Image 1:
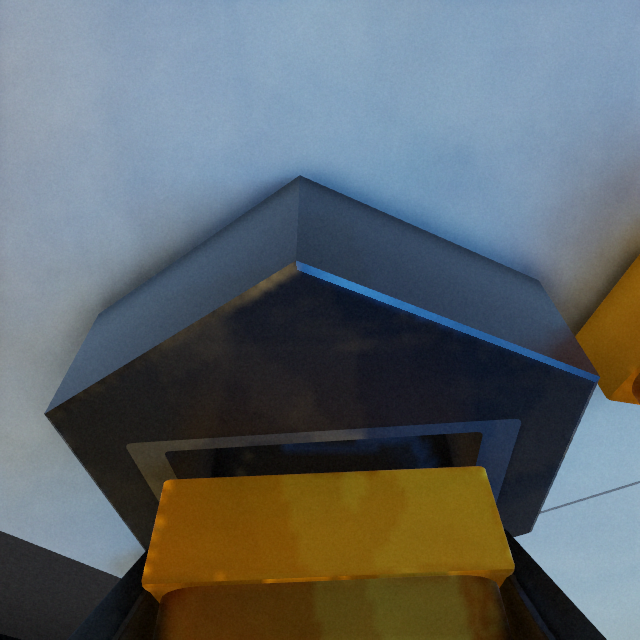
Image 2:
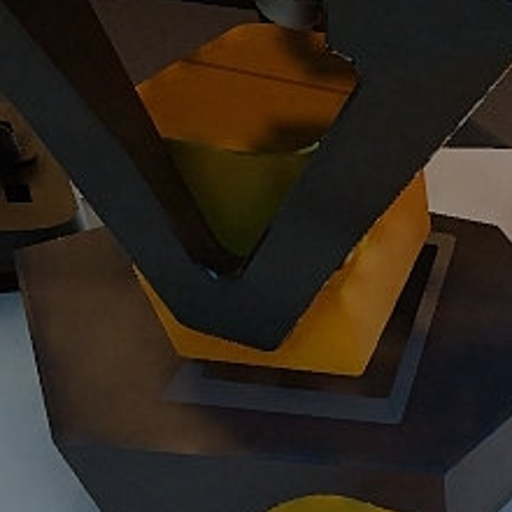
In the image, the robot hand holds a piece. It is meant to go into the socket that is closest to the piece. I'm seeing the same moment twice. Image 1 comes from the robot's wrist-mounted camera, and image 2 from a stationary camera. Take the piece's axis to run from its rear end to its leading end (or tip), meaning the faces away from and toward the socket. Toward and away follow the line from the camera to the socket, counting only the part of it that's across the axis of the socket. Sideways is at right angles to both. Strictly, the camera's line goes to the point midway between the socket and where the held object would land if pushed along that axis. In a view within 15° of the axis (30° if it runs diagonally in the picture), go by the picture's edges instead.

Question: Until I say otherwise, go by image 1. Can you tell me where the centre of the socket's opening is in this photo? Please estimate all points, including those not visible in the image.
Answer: (327, 484)

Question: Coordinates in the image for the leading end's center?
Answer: (326, 507)

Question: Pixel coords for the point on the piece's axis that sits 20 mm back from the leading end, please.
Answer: (330, 613)

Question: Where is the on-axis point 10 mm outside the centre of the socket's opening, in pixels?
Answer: (328, 529)

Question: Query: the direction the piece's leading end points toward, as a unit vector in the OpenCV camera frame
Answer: [-0.03, -0.69, 0.73]

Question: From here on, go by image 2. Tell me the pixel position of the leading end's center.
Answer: (326, 280)

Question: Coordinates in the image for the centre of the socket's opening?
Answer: (340, 299)

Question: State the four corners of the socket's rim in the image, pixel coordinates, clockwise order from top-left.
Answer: (302, 220), (439, 245), (388, 399), (197, 377)

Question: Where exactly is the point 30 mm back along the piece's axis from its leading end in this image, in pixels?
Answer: (287, 136)

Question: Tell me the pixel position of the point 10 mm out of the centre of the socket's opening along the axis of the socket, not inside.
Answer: (333, 259)

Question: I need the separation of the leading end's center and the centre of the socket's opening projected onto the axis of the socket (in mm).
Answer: 4.1 mm

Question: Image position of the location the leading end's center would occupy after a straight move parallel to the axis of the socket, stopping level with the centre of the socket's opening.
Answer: (329, 296)

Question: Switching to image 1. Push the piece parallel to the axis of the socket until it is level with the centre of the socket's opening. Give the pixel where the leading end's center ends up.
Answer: (325, 490)

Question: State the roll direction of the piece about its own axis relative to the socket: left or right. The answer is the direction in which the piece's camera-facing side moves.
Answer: Right

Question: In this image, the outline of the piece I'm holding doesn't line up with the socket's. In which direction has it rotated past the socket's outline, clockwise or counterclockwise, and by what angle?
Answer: Clockwise, 3°.

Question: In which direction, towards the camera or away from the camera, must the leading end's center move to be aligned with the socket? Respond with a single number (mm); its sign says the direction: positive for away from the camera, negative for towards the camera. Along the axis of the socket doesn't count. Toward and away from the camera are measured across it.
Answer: -2.3

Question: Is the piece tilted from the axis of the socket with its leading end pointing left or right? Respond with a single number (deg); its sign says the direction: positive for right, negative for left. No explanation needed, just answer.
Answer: -1

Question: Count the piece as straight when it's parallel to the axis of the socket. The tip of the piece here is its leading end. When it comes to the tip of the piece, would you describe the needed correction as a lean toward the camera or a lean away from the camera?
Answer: Away
